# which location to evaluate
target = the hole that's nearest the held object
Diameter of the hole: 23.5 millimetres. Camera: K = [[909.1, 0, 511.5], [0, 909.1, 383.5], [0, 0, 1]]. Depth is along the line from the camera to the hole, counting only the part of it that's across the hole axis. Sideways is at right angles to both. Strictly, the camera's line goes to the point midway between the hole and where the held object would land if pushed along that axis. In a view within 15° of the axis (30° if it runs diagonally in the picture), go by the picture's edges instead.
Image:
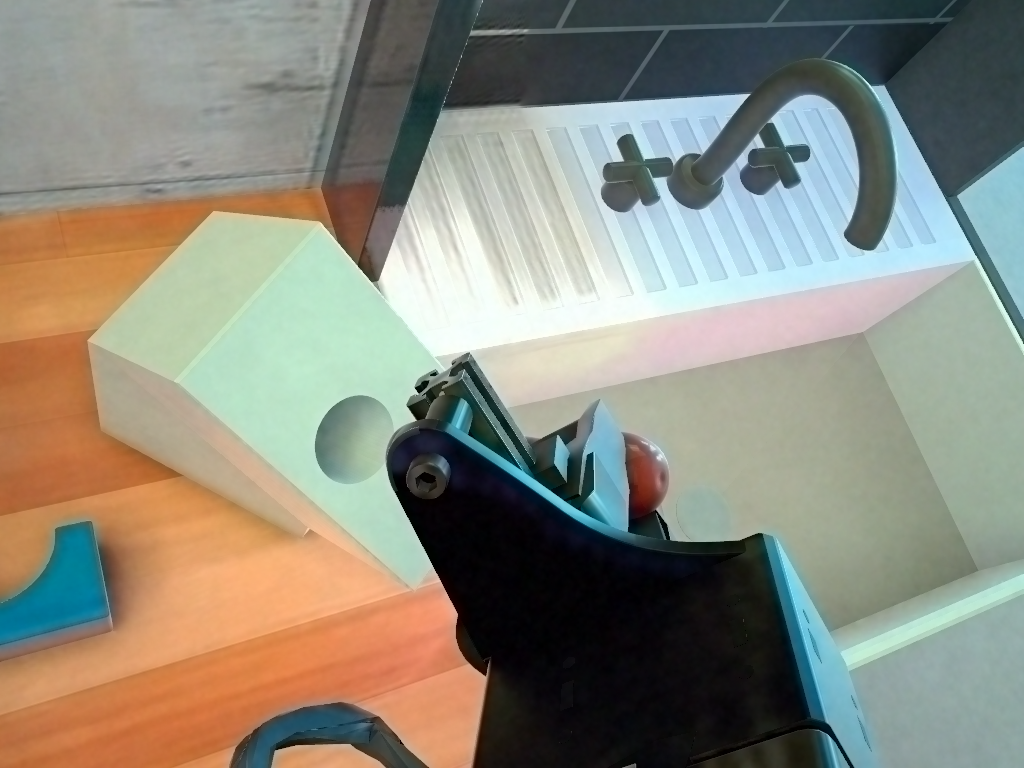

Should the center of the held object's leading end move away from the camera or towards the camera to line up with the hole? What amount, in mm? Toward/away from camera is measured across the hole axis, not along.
Towards, 6.4 mm

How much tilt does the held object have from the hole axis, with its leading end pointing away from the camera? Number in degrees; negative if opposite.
-6.9

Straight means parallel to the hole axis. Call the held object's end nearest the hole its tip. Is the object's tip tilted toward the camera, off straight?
Yes.

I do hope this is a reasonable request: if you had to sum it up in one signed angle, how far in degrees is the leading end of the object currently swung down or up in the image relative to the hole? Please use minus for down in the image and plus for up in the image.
-12.4°

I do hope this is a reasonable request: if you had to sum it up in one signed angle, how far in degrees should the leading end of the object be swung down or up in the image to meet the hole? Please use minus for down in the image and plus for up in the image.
+12.4°

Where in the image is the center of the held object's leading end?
(405, 455)

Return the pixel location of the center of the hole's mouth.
(355, 439)

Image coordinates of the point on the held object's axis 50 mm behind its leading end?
(570, 472)

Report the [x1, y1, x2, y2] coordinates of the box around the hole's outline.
[314, 395, 393, 484]

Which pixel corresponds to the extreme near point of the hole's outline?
(319, 424)

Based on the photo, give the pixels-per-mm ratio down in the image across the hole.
3.9

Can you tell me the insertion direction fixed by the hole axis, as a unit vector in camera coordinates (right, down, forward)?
[-0.65, -0.18, 0.74]

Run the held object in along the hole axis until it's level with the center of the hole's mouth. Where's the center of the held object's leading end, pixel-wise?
(376, 443)

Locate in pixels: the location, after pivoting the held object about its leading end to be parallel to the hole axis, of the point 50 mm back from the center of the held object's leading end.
(539, 512)

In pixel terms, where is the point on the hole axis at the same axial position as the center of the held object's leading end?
(384, 452)
